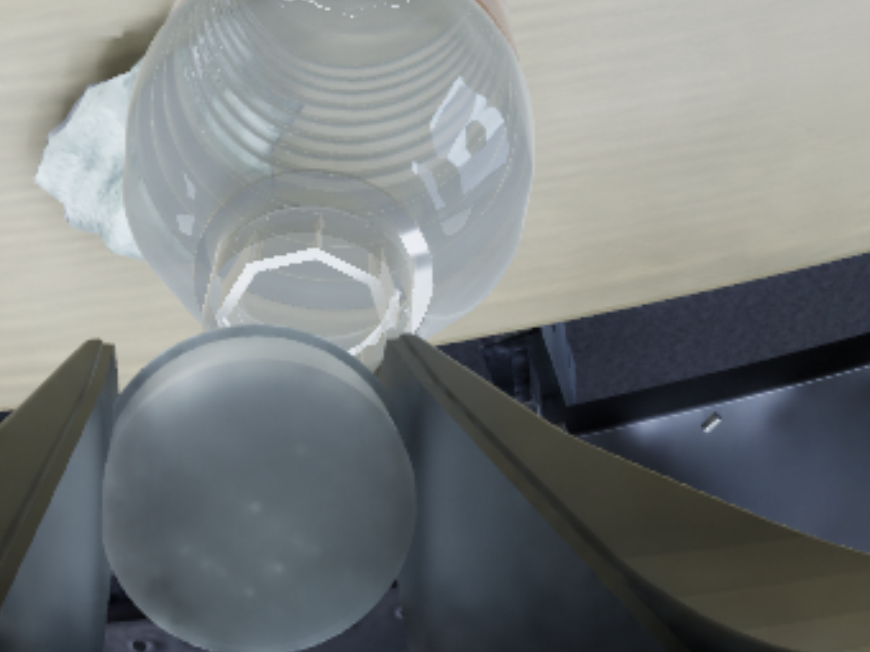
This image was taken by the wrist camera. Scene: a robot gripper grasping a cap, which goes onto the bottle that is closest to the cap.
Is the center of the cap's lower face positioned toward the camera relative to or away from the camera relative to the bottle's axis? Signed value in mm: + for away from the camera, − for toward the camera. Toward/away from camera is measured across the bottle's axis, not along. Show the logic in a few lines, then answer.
Leading end at [253, 476], bottle at [306, 327]
Gap along the axis ≈ 39.3 mm
Pushed straight on, it lands at [289, 270]
Its miss has a component of 53.6 px toward the camera
Scale that way ≈ 7.29 px/mm
Offset = 53.6 / 7.29 = 7.4 mm
Final answer: -7.4
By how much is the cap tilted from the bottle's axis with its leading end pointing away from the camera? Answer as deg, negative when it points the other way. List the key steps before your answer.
Leading end at [253, 476]
10 mm back along its center line: [258, 508]
If it were straight, that would be at [240, 546]
The difference has a component of 34.1 px toward the camera
At about 8.86 px/mm, that's 34.1 / 8.86 = 3.8 mm
Its rear end leans asin(3.8 / 10) = 22° that way, so its leading end points away from the camera
Final answer: 22
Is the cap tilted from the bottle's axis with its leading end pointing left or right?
left
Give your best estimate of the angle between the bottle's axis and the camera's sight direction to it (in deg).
32°
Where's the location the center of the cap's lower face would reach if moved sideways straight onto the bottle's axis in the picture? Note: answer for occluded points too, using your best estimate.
[274, 540]
